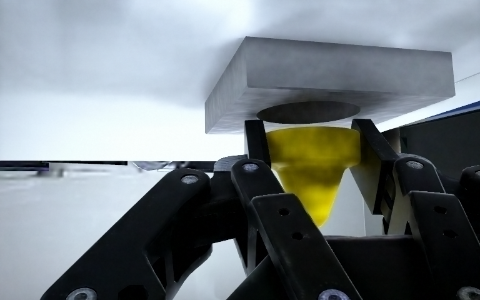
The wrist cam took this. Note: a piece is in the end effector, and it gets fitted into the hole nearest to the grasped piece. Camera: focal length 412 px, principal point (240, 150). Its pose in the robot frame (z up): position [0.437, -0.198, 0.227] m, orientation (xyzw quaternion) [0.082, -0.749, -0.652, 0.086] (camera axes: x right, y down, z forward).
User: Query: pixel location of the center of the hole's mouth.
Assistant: (307, 114)

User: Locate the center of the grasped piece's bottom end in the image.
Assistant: (309, 135)

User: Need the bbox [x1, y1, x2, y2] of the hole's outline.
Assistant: [256, 101, 360, 124]

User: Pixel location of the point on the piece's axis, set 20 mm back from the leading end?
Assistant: (310, 186)

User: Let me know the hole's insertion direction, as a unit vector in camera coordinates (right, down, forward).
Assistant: [-0.02, -0.99, 0.13]

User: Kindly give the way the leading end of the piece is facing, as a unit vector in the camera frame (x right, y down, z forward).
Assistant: [-0.01, -0.99, 0.13]

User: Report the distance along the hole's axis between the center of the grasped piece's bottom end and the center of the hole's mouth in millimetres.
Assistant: 8.2 mm

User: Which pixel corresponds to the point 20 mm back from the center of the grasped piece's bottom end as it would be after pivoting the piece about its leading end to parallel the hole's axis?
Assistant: (311, 186)

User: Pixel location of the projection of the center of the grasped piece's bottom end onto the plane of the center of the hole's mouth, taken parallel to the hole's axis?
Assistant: (308, 115)

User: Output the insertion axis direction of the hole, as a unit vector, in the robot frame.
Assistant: [0.00, 0.00, -1.00]

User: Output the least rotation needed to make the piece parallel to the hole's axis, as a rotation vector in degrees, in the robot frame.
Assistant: [0, -1, 0]

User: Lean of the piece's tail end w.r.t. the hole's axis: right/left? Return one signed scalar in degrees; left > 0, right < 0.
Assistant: 1
